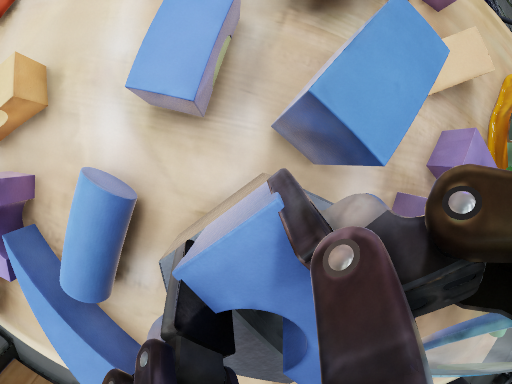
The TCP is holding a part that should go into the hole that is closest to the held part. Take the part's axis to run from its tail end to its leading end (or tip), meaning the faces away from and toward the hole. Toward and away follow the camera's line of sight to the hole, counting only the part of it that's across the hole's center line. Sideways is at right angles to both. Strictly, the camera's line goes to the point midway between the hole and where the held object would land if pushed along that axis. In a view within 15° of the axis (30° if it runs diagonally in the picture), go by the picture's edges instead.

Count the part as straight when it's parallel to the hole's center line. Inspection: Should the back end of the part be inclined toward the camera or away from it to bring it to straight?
The back end should be inclined 2° toward the camera.

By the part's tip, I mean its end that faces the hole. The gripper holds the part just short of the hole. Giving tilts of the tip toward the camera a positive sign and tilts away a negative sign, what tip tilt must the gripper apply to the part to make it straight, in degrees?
-2°

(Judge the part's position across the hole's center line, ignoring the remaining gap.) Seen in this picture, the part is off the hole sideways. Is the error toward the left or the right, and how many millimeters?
Toward the right, 10.7 mm

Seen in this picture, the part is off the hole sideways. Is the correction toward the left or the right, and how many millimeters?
Toward the left, 10.7 mm

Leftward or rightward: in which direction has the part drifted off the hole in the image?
Rightward

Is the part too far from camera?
No

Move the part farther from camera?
Yes

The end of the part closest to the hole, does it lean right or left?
It leans right.

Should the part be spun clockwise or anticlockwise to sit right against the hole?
clockwise

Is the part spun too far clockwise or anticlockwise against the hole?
anticlockwise
